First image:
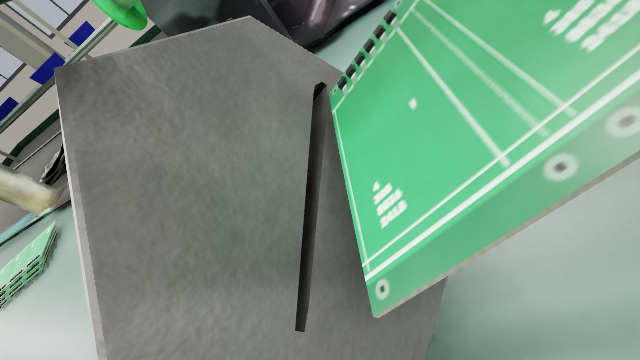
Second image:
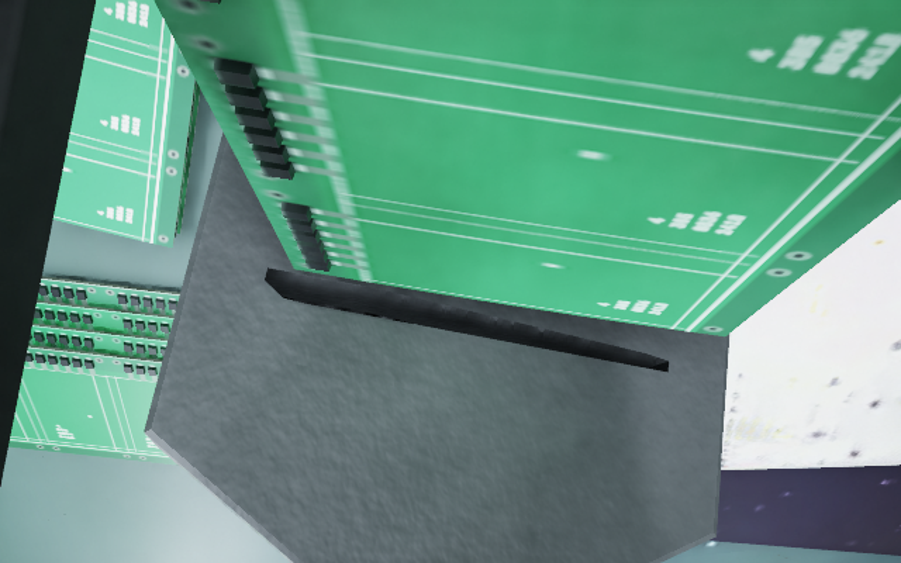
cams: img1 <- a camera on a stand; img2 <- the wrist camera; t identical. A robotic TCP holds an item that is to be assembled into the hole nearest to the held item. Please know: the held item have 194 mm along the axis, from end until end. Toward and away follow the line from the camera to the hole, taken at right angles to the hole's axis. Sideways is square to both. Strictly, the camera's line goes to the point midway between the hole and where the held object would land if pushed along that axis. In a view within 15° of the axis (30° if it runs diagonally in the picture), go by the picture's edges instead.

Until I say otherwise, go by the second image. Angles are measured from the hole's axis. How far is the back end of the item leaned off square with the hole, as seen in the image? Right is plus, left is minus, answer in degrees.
-15°

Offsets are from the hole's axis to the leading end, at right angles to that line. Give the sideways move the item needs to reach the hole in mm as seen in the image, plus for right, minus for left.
-2 mm

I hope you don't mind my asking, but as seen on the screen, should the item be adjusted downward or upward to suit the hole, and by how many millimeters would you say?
Downward, 2 mm

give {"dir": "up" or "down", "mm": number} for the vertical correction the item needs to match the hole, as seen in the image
{"dir": "down", "mm": 2}

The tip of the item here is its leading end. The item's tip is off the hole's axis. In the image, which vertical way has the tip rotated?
Down

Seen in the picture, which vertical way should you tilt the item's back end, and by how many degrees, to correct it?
Down, 3°

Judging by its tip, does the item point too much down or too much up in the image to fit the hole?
down
